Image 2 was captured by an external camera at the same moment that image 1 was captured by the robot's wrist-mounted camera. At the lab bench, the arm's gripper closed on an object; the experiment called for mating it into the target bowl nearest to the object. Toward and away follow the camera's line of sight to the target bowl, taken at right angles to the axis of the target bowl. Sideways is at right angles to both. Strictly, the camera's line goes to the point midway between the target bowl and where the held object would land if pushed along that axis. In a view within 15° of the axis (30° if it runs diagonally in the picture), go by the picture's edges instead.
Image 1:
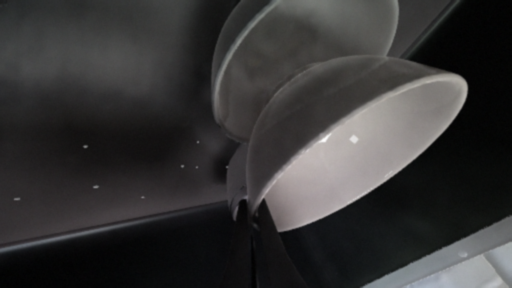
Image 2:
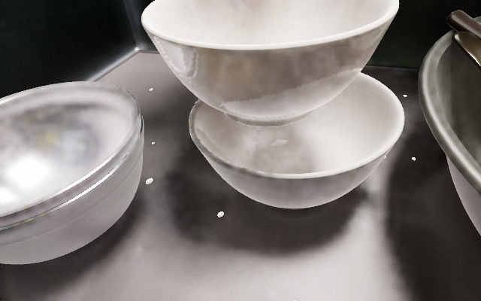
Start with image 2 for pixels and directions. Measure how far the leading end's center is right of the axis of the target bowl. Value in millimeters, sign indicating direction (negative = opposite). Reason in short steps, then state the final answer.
Leading end at (268, 101), target bowl at (291, 106)
Gap along the axis ≈ 2.7 mm
Pushed straight in, it lands at (269, 105)
Its miss has a component of 22.5 px left
Scale that way ≈ 1.82 px/mm
Offset = 22.5 / 1.82 = 12.4 mm
=> -12.4

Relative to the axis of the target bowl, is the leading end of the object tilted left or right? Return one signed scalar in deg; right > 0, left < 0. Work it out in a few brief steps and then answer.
Leading end at (268, 101)
50 mm back along its center line: (266, 7)
If it were straight, that would be at (263, 7)
The difference has a component of 2.9 px right
At about 2.16 px/mm, that's 2.9 / 2.16 = 1.3 mm
Its tail end leans asin(1.3 / 50) = 1° that way, so its leading end points left
=> -1

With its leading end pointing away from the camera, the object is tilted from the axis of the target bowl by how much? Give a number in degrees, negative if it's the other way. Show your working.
If it were straight, the object would be seen about 60° from end-on
It's seen about 60° from end-on
Its tail end leans 60 - 60 = 0°
=> 0

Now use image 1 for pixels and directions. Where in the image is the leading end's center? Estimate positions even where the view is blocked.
(301, 100)

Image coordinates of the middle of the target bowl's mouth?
(308, 80)

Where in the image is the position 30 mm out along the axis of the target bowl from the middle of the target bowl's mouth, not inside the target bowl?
(339, 118)

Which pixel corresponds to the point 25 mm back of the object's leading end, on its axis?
(324, 130)

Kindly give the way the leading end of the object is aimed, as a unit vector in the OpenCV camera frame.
[-0.43, -0.74, 0.52]

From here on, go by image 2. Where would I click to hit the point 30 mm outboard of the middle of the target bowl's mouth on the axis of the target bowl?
(290, 54)

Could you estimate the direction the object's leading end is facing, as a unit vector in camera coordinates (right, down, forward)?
[0.07, 0.79, 0.61]

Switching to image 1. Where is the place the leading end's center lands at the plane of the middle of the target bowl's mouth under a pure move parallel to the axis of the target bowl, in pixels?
(298, 97)
